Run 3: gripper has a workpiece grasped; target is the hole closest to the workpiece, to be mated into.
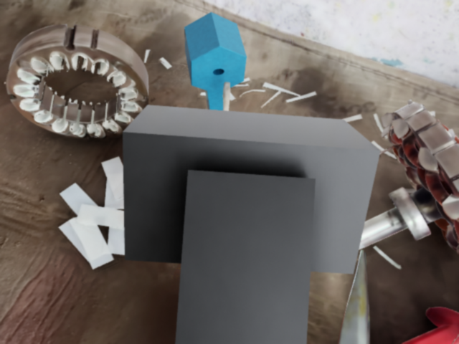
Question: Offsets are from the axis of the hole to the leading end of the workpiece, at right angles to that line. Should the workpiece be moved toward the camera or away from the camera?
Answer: toward the camera
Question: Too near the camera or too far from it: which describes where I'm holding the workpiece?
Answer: Too far from it.
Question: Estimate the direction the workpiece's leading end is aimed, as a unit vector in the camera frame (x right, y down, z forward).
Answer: [0.03, -0.85, 0.52]
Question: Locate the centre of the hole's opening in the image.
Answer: (218, 71)
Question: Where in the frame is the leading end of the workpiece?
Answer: (227, 82)
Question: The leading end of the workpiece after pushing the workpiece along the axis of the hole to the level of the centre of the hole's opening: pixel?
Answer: (224, 72)
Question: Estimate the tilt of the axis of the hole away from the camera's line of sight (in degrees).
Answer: 44°
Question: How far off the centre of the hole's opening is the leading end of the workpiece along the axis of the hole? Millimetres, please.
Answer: 10 mm
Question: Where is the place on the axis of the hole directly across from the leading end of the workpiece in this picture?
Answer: (221, 82)
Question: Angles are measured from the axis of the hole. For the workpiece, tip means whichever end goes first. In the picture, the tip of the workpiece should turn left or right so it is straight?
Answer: left
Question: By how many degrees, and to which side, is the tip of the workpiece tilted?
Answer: 12° to the right
